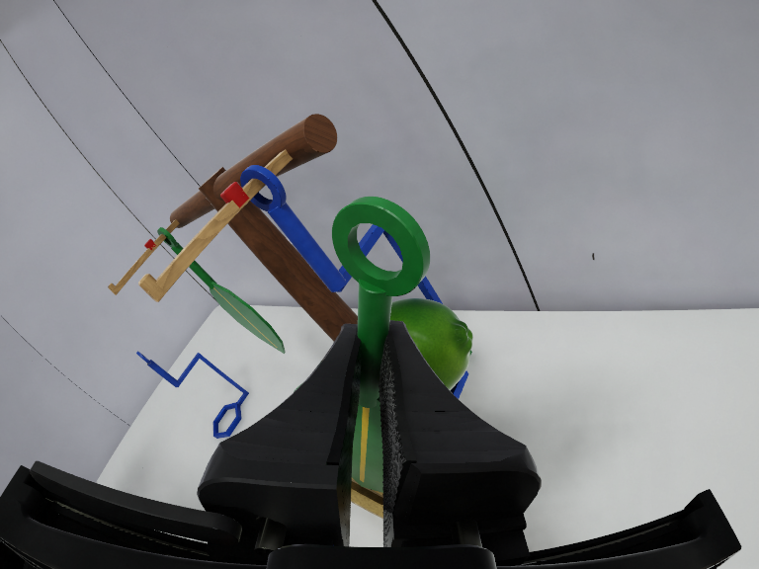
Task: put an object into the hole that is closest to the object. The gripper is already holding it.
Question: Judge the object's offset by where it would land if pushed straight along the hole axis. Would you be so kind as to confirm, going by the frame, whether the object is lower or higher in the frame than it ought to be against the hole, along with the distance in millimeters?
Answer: Higher, 2.5 mm
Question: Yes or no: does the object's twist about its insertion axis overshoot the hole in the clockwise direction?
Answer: Yes
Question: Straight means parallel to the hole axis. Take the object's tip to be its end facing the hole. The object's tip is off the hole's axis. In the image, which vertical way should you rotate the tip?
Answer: Up
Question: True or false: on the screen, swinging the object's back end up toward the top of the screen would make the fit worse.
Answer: True
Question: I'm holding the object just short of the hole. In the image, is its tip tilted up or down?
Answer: Down
